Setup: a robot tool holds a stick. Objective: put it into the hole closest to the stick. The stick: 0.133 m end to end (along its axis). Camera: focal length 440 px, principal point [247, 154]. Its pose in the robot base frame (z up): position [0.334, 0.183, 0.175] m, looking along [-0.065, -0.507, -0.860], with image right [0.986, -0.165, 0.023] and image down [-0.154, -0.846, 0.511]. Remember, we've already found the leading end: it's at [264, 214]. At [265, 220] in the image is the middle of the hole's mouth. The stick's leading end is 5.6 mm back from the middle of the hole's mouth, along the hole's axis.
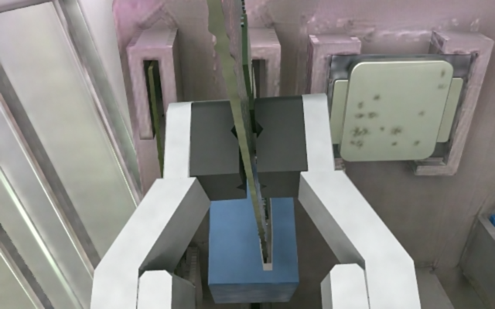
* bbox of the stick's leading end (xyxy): [261, 174, 268, 257]
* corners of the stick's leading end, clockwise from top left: [261, 174], [265, 174], [268, 257], [264, 257]
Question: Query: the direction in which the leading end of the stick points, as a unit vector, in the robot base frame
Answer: [-0.04, -0.84, -0.54]
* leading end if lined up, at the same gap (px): [266, 214]
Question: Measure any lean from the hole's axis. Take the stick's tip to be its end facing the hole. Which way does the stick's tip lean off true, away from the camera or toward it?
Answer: Away
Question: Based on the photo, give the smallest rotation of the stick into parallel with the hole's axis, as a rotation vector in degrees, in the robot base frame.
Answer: [0, 3, -4]
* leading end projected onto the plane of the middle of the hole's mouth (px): [264, 219]
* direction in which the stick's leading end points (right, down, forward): [0.08, 0.44, 0.90]
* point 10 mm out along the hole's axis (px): [266, 210]
